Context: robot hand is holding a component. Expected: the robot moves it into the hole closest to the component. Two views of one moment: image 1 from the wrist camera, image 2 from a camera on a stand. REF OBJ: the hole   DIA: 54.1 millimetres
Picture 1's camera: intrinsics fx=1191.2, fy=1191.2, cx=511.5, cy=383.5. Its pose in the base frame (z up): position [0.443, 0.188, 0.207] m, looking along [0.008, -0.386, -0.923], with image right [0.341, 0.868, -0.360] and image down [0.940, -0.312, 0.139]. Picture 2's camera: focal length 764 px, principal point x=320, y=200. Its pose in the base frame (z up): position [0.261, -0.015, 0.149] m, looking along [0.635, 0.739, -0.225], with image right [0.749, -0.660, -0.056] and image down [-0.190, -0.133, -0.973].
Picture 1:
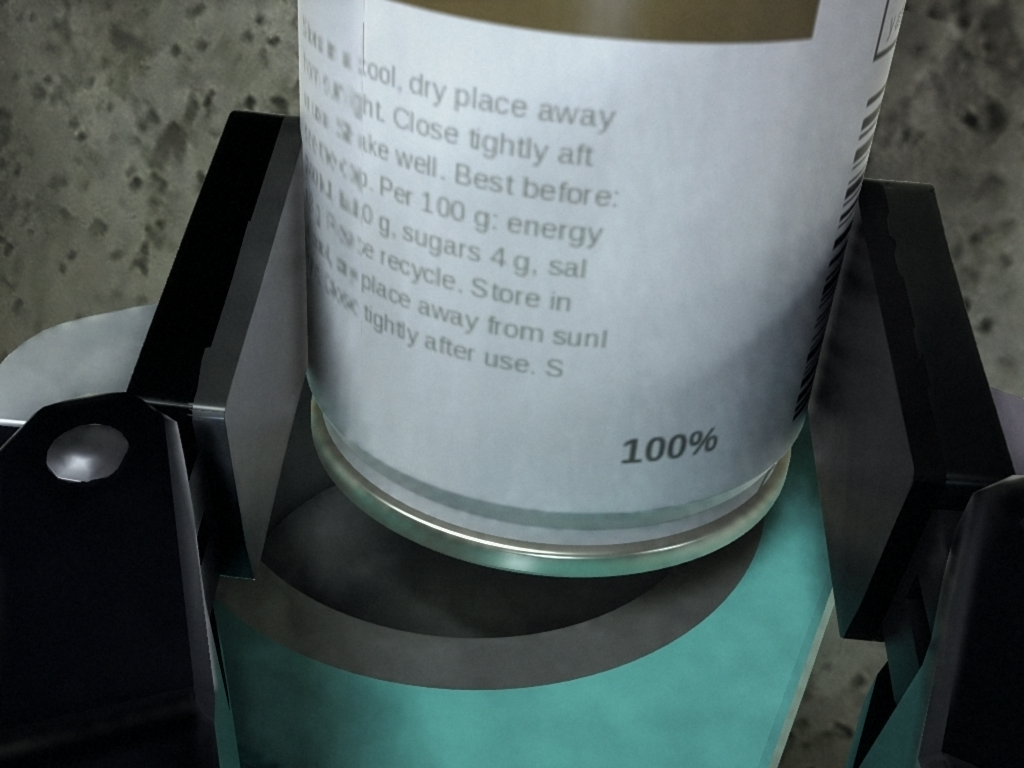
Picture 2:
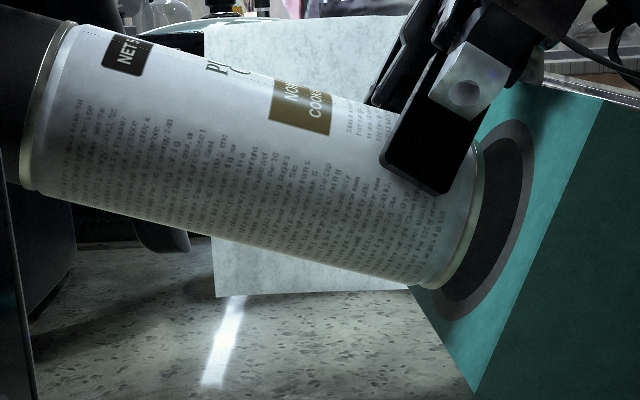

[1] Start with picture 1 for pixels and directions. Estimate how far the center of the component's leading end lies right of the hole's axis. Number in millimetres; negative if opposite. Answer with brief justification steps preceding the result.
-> Leading end at x=549, y=423, hole at x=468, y=455
Gap along the axis ≈ 6.2 mm
Pushed straight in, it lands at x=545, y=467
Its miss has a component of 77.3 px right
Scale that way ≈ 8.94 px/mm
Offset = 77.3 / 8.94 = 8.6 mm
Answer: 8.6
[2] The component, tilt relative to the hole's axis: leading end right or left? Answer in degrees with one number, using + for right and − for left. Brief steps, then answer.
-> Leading end at x=549, y=423
30 mm back along its center line: x=578, y=161
If it were straight, that would be at x=576, y=170
The difference has a component of 1.8 px right
At about 10.58 px/mm, that's 1.8 / 10.58 = 0.2 mm
Its rear end leans asin(0.2 / 30) = 0° that way
Answer: 0
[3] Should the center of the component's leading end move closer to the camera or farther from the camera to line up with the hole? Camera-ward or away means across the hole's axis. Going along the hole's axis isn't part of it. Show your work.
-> Picture 1: leading end at x=549, y=423, hole at x=468, y=455
Picture 2: leading end at x=449, y=213, hole at x=477, y=218
Let g be the gap along the axis, d the offset away from picture 1's camera, and s the offset to the right in picture 1
s ≈ 8.6 mm
In picture 1 it looks 3.9 mm out along the axis: 0.77 g + 0.63 d - 0.03 s = 3.9
In picture 2 it looks 1.2 mm across the axis (down is positive): 0.97 d + 0.26 s = 1.2
Solving: g = 6.3 mm, d = -1.1 mm
Answer: farther
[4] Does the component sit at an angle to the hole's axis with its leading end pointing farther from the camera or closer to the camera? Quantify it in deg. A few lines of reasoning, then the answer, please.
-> Leading end at x=549, y=423
30 mm back along its center line: x=578, y=161
If it were straight, that would be at x=576, y=170
The difference has a component of 9.9 px farther from the camera
At about 4.58 px/mm, that's 9.9 / 4.58 = 2.2 mm
Its rear end leans asin(2.2 / 30) = 4° that way, so its leading end points closer to the camera
Answer: 4° closer
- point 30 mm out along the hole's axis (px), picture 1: x=482, y=216
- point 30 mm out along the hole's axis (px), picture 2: x=389, y=188
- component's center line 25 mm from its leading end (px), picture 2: x=377, y=193
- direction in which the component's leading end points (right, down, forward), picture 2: [0.95, 0.25, 0.18]
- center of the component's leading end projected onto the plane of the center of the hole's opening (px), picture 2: x=466, y=219
